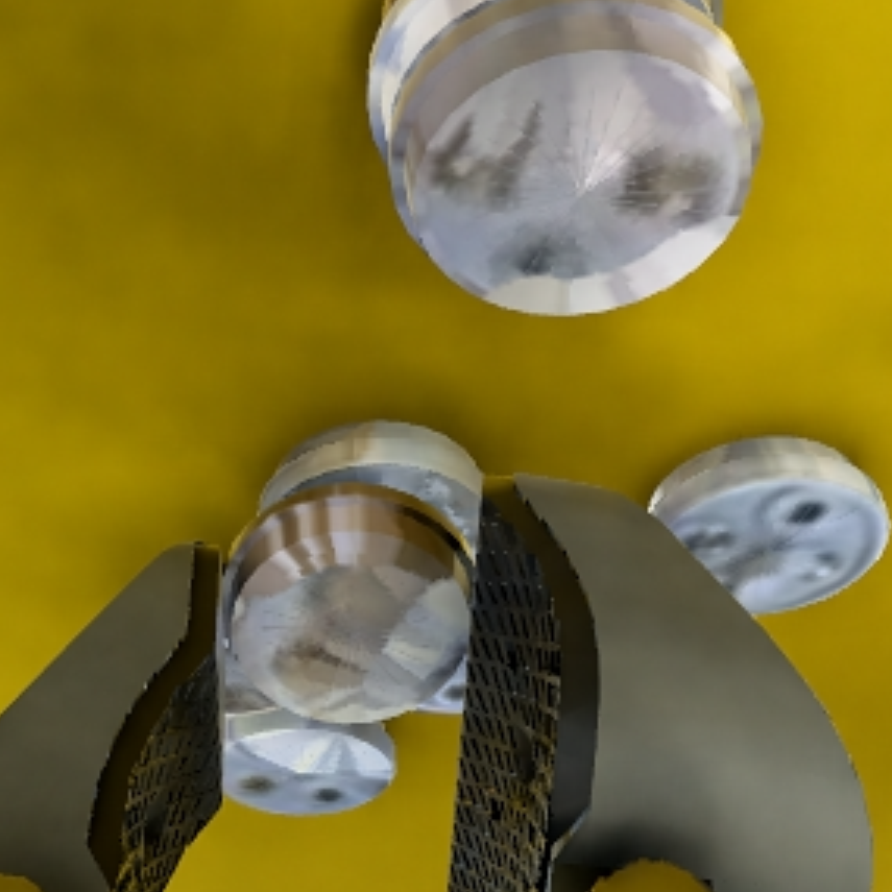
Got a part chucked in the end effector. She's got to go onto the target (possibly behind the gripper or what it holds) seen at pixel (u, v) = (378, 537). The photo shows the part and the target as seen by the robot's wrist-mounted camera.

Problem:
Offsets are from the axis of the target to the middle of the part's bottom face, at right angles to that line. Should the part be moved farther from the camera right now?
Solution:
Yes

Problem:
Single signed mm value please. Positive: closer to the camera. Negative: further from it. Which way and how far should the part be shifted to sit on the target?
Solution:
-3.0

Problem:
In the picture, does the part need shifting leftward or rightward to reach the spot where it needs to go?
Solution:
It needs shifting rightward.

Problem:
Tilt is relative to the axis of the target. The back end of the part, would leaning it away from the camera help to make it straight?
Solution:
Yes

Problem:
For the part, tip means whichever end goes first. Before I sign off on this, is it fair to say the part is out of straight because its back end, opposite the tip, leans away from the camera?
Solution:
No
